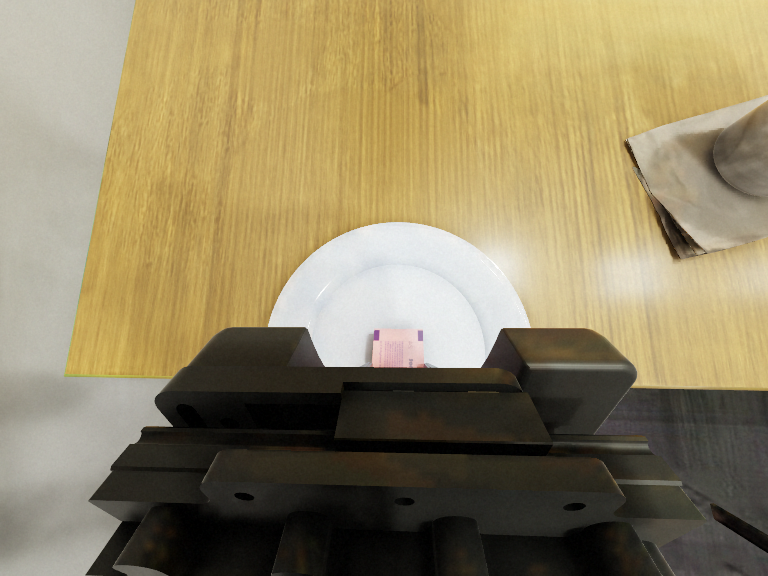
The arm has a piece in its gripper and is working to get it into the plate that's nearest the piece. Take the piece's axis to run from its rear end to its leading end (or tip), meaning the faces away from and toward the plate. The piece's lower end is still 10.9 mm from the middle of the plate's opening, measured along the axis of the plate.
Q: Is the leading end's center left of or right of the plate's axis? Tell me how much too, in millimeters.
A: 0.7 mm right
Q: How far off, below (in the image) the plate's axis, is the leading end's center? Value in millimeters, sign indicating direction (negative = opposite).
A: 15.4
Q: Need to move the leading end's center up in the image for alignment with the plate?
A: Yes
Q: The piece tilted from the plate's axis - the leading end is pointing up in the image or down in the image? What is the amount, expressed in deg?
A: Unclear from this view: probably between 0° and 28° down. I'd look again from closer, or from another side.
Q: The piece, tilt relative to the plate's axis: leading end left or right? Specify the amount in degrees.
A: Can't tell exactly from this view: probably between 11° left and 17° right. A closer look or another angle would help.
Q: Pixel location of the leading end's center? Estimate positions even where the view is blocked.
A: (398, 376)
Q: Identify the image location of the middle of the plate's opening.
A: (396, 350)
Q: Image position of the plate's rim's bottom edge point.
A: (397, 485)
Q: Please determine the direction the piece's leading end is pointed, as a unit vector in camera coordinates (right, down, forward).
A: [0.04, 0.29, 0.96]
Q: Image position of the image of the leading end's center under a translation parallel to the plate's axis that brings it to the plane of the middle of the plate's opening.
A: (398, 373)
